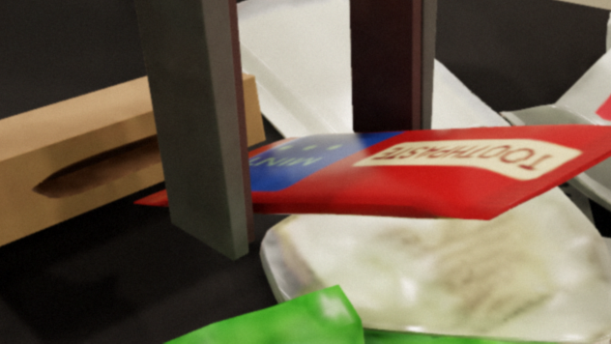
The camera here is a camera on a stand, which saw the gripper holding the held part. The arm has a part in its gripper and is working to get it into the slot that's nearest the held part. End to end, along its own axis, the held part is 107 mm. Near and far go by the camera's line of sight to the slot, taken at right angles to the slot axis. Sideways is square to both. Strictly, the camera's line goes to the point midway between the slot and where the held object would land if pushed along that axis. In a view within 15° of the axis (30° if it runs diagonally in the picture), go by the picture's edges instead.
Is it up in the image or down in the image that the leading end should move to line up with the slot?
down
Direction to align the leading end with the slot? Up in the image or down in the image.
down
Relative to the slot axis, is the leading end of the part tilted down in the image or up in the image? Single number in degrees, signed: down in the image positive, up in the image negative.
+11
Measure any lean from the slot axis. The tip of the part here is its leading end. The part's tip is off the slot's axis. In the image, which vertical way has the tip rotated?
Down
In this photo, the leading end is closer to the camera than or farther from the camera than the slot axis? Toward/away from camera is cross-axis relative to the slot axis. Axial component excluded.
farther
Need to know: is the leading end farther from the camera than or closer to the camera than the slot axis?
farther
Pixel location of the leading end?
(218, 167)
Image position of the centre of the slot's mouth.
(128, 158)
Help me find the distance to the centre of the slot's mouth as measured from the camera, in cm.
23.0 cm
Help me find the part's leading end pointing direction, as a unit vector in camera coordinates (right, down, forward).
[-0.72, 0.09, 0.68]
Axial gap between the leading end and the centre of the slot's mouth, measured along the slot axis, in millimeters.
30.6 mm
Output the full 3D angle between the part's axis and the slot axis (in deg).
12°
